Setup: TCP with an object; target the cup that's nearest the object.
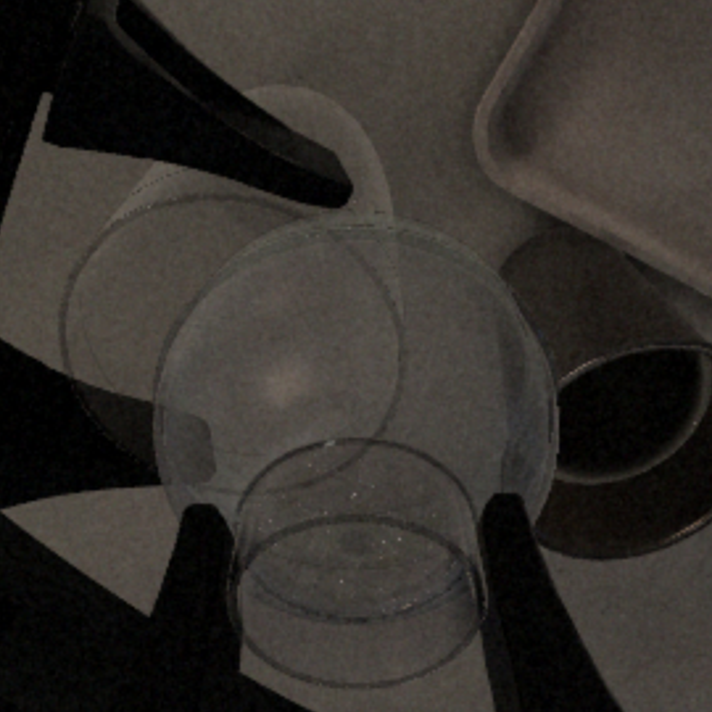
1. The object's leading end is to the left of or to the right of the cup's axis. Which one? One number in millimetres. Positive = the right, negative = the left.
30
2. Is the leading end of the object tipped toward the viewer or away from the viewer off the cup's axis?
Away
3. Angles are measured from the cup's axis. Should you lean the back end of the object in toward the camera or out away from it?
away
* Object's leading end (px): (356, 377)
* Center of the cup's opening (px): (228, 360)
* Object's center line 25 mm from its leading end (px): (356, 435)
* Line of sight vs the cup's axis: 33°
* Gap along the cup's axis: 7 mm
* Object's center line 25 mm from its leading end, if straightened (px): (355, 442)
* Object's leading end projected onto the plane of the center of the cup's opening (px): (357, 362)
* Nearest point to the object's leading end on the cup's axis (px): (223, 375)
